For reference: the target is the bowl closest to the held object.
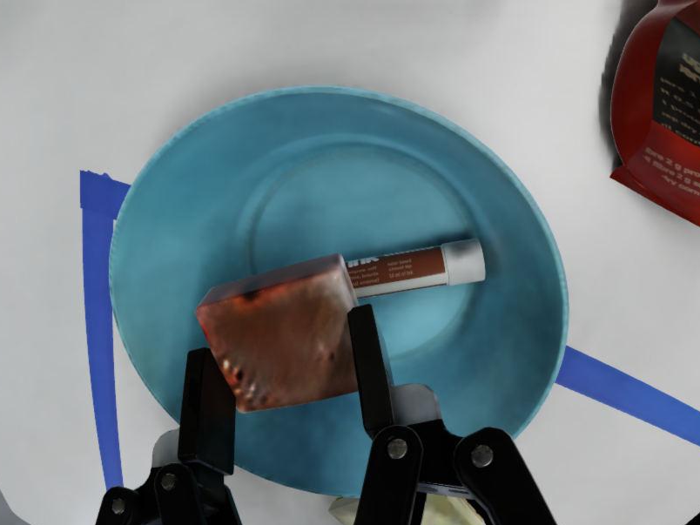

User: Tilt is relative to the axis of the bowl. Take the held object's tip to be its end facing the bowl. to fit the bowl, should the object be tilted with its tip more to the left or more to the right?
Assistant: right
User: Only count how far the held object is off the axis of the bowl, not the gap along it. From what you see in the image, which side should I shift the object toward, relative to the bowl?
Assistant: The right
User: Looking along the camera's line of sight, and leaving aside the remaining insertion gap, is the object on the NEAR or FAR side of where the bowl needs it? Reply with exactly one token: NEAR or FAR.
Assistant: NEAR
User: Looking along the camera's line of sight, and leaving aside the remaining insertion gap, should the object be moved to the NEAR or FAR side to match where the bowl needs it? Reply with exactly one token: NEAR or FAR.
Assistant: FAR
